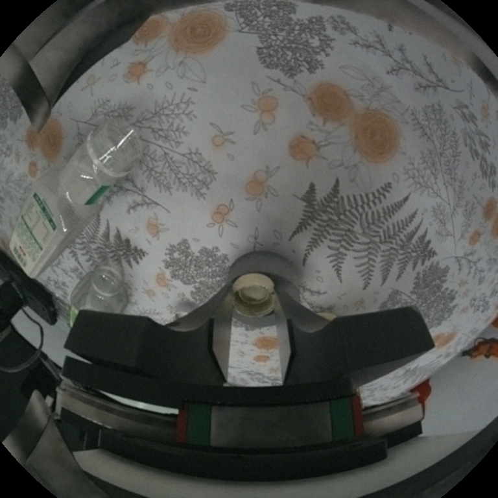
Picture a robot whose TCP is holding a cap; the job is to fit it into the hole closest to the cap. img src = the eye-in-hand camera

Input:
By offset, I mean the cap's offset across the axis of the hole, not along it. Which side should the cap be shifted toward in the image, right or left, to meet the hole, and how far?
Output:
Right, 6.0 mm

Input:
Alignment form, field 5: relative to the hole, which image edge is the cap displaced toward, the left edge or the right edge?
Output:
Left edge

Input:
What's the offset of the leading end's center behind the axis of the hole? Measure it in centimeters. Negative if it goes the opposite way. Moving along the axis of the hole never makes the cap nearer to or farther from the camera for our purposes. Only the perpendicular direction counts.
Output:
-1.90

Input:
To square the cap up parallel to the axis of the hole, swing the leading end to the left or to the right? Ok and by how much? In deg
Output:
3° right

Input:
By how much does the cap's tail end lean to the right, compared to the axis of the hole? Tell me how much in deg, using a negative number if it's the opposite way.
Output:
3
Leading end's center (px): (253, 289)
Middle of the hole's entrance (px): (260, 303)
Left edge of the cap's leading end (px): (233, 288)
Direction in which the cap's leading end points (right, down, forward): [0.03, -0.51, 0.86]
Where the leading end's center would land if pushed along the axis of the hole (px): (254, 284)
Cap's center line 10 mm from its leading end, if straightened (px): (253, 299)
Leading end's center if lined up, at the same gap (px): (260, 308)
